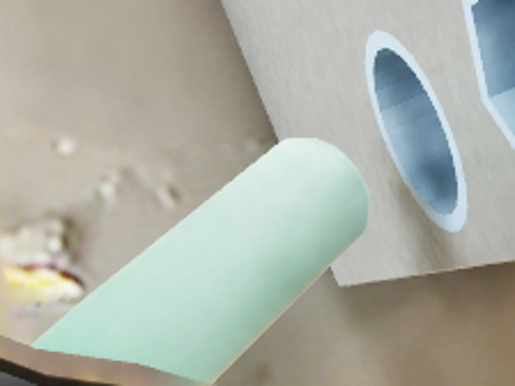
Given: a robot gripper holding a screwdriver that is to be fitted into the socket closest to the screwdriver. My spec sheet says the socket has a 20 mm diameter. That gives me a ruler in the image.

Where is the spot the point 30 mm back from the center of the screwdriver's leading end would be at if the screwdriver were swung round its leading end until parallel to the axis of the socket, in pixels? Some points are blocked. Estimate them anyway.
(98, 269)
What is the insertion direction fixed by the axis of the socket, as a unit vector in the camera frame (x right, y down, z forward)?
[0.91, -0.37, 0.16]
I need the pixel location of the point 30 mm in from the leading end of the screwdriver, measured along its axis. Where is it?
(155, 333)
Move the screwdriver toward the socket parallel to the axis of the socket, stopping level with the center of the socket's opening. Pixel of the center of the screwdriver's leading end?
(403, 145)
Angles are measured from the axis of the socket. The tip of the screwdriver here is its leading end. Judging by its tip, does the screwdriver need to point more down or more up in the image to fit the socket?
down
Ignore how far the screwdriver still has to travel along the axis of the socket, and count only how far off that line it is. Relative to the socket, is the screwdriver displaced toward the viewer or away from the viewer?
Away from the viewer
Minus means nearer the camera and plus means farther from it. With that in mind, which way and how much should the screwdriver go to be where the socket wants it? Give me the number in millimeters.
-6 mm
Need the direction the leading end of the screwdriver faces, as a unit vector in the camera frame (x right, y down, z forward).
[0.70, -0.59, 0.40]
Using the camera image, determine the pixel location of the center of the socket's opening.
(414, 132)
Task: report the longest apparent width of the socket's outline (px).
180 px
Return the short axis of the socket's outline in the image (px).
54 px
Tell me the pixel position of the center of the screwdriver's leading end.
(340, 170)
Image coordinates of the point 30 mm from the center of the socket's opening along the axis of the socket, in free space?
(168, 232)
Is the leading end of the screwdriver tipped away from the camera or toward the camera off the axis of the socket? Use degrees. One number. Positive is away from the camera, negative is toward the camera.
15
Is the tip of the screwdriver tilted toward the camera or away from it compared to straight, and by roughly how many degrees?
Away from the camera, 15°
